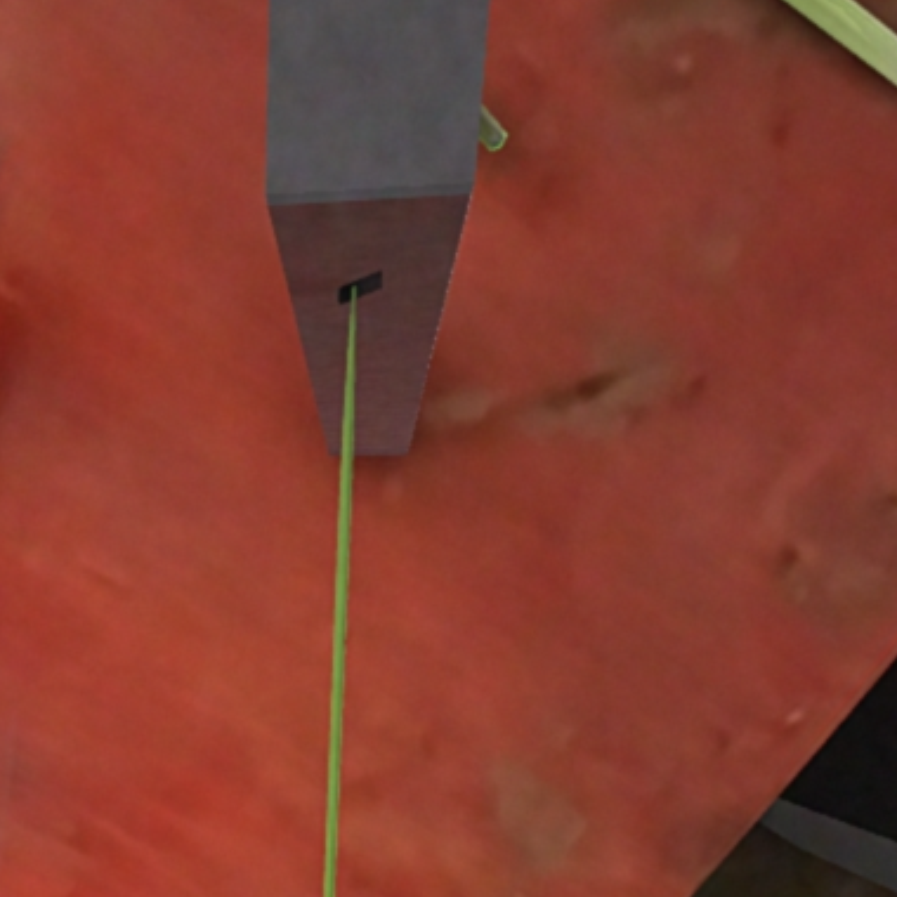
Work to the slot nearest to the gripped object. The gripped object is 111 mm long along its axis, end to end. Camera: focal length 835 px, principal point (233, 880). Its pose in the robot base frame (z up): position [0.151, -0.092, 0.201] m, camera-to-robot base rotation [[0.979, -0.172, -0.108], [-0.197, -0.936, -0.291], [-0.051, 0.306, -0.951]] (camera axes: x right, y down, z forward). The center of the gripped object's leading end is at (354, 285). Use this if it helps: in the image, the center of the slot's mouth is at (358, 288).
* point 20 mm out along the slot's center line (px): (348, 498)
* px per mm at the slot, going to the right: 9.7
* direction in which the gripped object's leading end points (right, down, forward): [0.01, -0.97, -0.23]
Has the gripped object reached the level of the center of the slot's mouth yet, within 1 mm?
yes
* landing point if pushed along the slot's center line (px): (354, 280)
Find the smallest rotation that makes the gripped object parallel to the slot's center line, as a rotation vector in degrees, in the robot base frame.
[4, -1, 0]
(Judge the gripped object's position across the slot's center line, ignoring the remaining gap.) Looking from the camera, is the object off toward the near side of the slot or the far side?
Near side
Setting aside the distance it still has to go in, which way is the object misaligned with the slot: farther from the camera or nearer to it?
Nearer
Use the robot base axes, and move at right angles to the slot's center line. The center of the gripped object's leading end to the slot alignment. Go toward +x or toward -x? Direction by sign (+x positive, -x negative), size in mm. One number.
0.7
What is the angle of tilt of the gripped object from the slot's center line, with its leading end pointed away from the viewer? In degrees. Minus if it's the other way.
4
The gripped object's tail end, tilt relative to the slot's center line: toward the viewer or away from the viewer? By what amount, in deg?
4 degrees toward
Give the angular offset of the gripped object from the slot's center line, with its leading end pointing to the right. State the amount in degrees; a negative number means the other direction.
0
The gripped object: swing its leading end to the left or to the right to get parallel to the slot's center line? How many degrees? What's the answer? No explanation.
0 degrees
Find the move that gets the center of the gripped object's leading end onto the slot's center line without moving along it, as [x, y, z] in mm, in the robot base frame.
[0.7, -0.1, -2.3]
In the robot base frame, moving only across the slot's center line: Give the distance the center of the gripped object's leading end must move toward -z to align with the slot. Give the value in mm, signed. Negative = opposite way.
2.3
